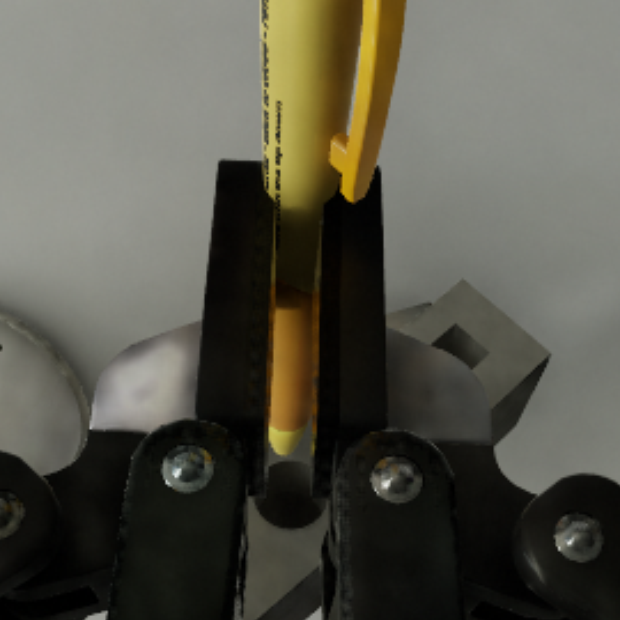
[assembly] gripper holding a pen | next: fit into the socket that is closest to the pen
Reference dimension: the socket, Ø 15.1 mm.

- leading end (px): (284,446)
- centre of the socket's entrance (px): (290,494)
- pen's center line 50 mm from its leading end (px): (293,297)
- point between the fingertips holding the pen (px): (298,211)
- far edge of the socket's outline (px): (292,460)
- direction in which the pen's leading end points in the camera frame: [-0.03, 0.52, 0.85]
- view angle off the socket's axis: 22 deg
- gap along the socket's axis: 0.0130 m
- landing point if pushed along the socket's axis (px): (283,473)
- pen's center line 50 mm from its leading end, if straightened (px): (289,298)

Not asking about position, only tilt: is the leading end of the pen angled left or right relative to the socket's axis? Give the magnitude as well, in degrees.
left, 1 deg

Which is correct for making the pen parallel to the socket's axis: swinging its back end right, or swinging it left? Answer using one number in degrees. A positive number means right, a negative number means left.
-1

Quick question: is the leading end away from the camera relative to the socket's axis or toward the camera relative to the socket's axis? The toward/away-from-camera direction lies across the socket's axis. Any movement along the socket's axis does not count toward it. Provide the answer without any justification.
away
